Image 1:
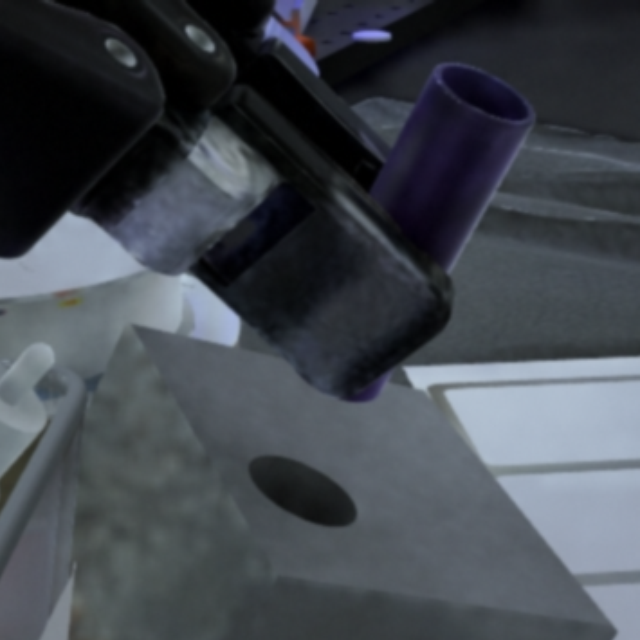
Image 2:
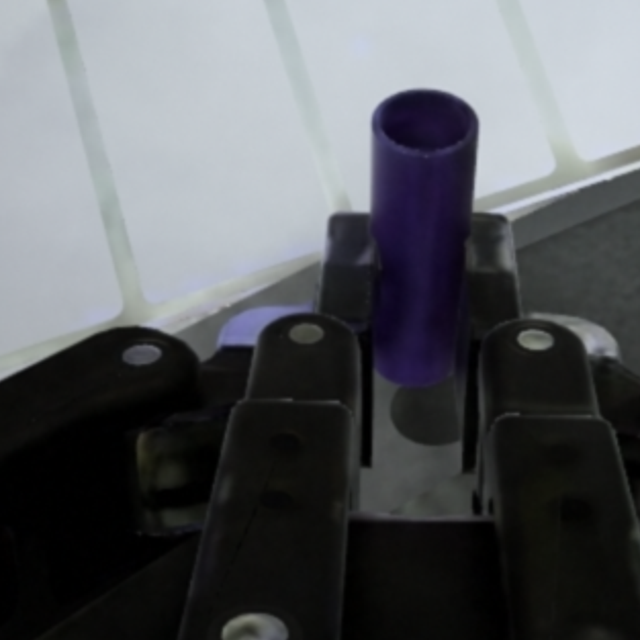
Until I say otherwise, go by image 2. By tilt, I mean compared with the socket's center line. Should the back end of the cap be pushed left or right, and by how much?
Left, 10°
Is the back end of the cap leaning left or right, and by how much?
Right, 10°
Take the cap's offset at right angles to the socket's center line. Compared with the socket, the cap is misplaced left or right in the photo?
Left
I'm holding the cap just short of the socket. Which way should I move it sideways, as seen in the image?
Right.
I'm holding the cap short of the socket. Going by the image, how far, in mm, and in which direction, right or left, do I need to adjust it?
2.3 mm, right
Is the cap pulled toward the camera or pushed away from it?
pulled
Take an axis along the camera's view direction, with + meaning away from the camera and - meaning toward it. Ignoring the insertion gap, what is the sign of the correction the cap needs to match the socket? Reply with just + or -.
+
